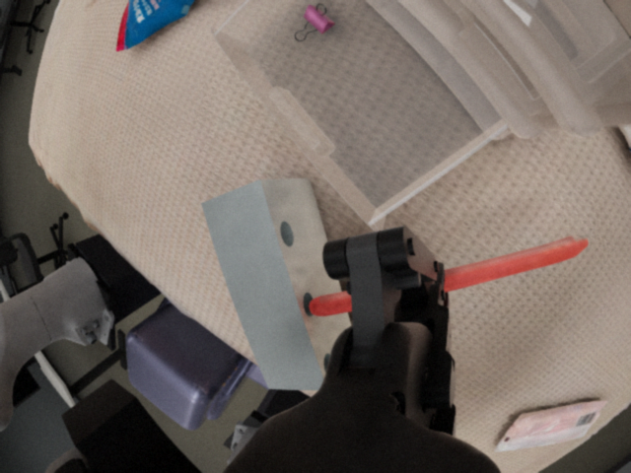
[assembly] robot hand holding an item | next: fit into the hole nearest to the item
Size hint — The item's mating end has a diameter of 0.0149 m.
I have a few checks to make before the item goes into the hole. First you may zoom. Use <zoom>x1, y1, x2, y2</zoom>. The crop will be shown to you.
<zoom>280, 250, 380, 350</zoom>
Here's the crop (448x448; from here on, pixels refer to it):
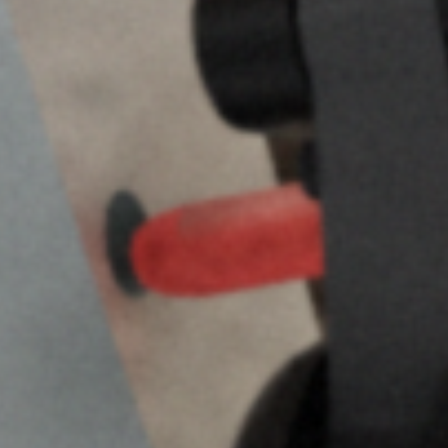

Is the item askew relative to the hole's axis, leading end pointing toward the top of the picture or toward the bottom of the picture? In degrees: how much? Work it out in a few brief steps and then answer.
Leading end at [143, 258]
20 mm back along its center line: [263, 239]
If it were straight, that would be at [263, 242]
The difference has a component of 2.2 px toward the top of the picture
At about 6.59 px/mm, that's 2.2 / 6.59 = 0.3 mm
Its rear end leans asin(0.3 / 20) = 1° that way, so its leading end points toward the bottom of the picture
=> 1° down

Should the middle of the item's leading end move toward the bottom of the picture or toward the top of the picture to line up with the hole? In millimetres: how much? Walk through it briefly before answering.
Leading end at [143, 258], hole at [130, 244]
Gap along the axis ≈ 1.1 mm
Pushed straight in, it lands at [136, 259]
Its miss has a component of 16.0 px toward the bottom of the picture
Scale that way ≈ 6.35 px/mm
Offset = 16.0 / 6.35 = 2.5 mm
=> 2.5 mm up

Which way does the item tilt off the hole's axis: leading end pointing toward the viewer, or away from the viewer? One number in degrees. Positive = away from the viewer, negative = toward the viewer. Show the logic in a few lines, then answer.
If it were straight, the item would be seen about 65° from end-on
It's seen about 66° from end-on
Its rear end leans 66 - 65 = 1° away from the viewer, so its leading end points toward the viewer
=> -1

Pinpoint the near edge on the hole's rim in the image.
[105, 247]

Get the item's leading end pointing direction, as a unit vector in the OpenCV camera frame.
[-0.91, 0.23, 0.35]

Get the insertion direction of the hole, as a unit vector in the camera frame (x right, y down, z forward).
[-0.90, 0.22, 0.37]

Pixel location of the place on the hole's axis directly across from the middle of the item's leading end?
[137, 243]

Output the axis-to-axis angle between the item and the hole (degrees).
1
